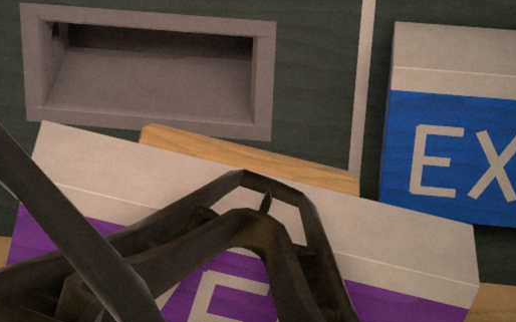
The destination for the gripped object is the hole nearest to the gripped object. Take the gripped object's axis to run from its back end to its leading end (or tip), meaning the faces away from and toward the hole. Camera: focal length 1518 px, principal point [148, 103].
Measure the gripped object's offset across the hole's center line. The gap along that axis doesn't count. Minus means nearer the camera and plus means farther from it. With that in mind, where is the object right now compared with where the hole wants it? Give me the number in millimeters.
+1 mm
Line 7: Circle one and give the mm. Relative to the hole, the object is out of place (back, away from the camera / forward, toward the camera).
Back, away from the camera, 1 mm
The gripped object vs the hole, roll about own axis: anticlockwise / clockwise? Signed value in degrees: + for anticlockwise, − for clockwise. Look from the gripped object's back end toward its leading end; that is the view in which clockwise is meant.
-13
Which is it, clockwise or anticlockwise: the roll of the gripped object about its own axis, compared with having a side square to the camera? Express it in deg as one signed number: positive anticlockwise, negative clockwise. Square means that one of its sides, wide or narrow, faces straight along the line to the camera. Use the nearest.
-10
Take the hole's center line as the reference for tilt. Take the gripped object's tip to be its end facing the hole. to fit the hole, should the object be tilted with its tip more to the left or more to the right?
right
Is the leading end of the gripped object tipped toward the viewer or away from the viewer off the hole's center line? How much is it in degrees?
1 degree away
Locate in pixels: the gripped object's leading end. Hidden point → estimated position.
[239, 178]
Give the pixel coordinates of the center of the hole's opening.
[147, 72]
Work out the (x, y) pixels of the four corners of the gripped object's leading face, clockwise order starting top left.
[148, 118], [353, 169], [328, 236], [129, 188]
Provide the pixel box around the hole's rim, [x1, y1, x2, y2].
[40, 20, 255, 123]
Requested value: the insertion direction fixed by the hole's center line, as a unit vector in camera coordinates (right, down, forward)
[0.16, -0.56, 0.82]
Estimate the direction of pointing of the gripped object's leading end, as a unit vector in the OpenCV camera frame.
[0.10, -0.55, 0.83]
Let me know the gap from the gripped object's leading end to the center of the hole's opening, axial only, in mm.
26
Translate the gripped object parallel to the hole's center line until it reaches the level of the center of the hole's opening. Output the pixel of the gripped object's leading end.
[253, 100]
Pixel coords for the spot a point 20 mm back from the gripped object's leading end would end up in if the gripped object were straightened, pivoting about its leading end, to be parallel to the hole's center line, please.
[227, 248]
